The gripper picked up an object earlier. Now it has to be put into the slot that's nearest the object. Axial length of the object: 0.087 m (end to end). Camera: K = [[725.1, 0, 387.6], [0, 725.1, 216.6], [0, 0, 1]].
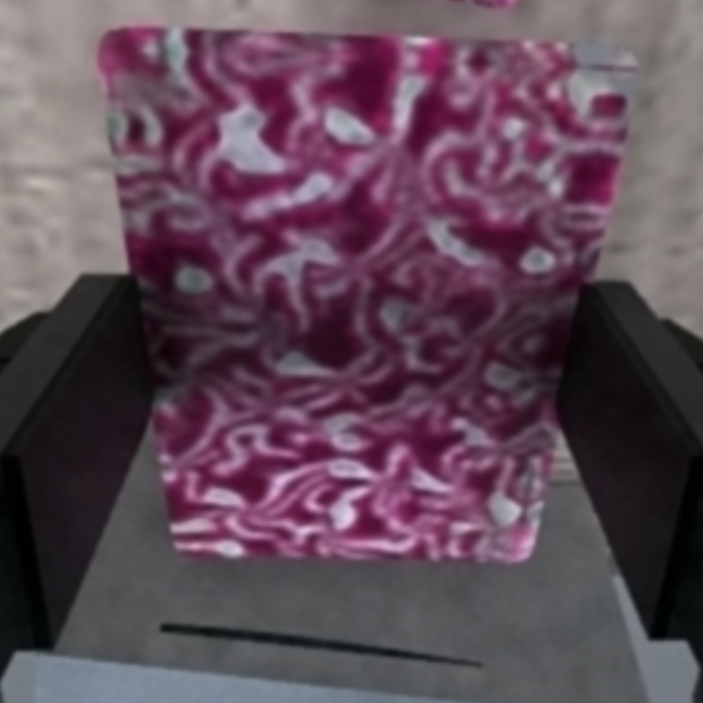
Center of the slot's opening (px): (326, 644)
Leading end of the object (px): (354, 558)
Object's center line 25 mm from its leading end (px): (358, 452)
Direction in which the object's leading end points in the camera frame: [-0.05, 0.87, 0.50]
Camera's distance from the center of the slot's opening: 15.4 cm
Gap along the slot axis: 24.9 mm
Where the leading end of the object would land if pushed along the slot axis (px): (325, 642)
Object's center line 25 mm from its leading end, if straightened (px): (388, 455)
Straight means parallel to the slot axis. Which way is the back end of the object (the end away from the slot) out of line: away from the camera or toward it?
Toward it
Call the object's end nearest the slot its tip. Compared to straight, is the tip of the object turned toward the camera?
No
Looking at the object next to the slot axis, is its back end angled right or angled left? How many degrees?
10.3 degrees left
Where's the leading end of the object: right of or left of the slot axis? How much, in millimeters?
0.1 mm left
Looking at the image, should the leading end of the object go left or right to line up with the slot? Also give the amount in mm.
0.1 mm right
